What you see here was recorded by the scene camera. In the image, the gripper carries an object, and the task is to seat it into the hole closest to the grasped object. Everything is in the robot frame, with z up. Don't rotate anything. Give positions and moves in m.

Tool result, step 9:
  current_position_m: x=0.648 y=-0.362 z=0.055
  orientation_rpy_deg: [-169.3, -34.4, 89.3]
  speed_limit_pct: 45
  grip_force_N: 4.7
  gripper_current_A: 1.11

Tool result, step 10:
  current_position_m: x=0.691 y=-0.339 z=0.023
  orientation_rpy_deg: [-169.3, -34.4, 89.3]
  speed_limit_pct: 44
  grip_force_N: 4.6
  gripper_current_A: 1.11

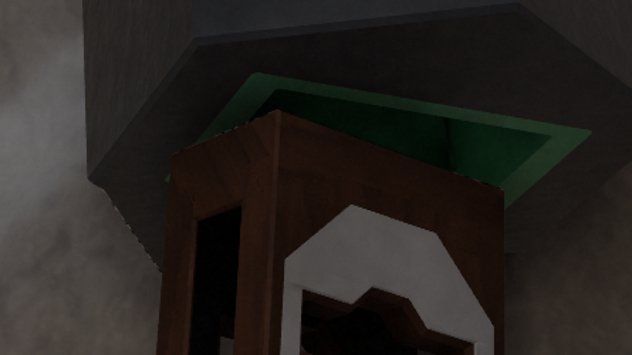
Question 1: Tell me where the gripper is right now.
x=0.691 y=-0.339 z=0.023
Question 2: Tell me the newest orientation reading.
[-169.3, -34.4, 89.3]
